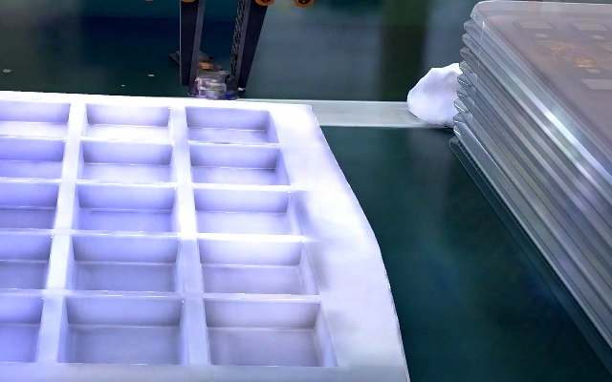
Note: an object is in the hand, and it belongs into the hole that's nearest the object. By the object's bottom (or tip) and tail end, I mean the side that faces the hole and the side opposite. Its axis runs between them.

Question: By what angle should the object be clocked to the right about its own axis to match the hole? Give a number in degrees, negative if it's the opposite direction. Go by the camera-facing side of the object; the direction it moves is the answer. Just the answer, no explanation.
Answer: 4
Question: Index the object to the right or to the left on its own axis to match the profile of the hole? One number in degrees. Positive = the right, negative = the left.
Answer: 4
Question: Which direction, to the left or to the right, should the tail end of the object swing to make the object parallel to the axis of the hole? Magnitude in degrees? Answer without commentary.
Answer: left, 1 degree
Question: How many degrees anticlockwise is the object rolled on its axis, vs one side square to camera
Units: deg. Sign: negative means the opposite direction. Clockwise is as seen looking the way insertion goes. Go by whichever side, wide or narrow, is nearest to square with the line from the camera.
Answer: 0
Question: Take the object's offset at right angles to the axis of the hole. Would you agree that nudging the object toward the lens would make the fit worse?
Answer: No
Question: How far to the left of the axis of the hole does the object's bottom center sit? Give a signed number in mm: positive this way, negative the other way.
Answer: 10
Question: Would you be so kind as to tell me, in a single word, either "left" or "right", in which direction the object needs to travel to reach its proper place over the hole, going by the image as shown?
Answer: right
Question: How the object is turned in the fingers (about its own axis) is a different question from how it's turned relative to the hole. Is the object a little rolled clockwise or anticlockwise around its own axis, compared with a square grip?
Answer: clockwise
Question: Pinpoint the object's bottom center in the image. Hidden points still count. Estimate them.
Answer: [213, 86]
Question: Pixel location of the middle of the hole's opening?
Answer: [230, 123]
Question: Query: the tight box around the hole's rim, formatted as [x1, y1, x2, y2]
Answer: [184, 105, 279, 142]
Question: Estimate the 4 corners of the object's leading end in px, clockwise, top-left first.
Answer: [190, 73], [238, 76], [238, 100], [187, 97]
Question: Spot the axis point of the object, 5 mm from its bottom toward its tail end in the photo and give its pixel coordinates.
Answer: [214, 77]
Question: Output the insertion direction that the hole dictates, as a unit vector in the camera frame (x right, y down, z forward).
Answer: [-0.07, 0.93, 0.36]
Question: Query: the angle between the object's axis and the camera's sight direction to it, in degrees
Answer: 71 degrees
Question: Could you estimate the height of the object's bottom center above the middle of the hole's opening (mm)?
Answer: 19 mm
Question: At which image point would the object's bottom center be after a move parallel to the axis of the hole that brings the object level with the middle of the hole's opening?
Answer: [211, 119]
